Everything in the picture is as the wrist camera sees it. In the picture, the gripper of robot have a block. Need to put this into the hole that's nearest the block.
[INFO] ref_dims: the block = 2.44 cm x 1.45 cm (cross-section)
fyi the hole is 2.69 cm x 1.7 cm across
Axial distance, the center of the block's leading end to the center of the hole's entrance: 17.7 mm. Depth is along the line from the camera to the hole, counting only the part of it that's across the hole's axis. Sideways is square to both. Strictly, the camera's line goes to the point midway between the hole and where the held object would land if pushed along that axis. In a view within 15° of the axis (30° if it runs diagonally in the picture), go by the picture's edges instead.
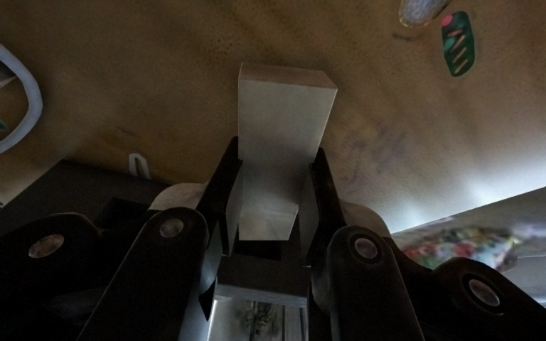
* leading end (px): (263, 227)
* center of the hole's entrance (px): (259, 242)
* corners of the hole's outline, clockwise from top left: (239, 224), (281, 233), (280, 261), (233, 252)
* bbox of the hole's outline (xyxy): [233, 224, 281, 261]
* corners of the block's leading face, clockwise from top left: (240, 215), (285, 216), (288, 240), (238, 240)
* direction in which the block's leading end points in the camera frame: [-0.11, 0.74, 0.66]
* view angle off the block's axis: 32.0 degrees
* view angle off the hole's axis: 26.3 degrees
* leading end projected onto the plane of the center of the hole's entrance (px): (255, 241)
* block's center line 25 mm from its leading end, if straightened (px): (278, 201)
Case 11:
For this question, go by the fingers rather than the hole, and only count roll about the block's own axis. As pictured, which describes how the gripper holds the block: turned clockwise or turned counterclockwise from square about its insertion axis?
It's held turned counterclockwise from square.
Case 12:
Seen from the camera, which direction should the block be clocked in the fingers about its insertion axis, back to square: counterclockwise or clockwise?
clockwise
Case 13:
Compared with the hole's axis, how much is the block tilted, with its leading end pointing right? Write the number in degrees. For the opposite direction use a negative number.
+12.0
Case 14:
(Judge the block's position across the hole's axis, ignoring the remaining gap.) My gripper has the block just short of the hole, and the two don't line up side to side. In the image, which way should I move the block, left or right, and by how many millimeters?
Right, 2 mm
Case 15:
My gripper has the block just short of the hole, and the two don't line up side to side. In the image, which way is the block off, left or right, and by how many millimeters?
Left, 2 mm
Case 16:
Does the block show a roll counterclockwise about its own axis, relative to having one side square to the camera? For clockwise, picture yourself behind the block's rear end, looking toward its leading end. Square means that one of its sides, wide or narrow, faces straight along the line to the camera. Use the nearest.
yes
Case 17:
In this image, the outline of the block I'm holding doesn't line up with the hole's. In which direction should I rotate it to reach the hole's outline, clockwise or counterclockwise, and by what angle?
Clockwise, 6.6°.
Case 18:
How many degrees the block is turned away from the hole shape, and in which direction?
6.6° counterclockwise
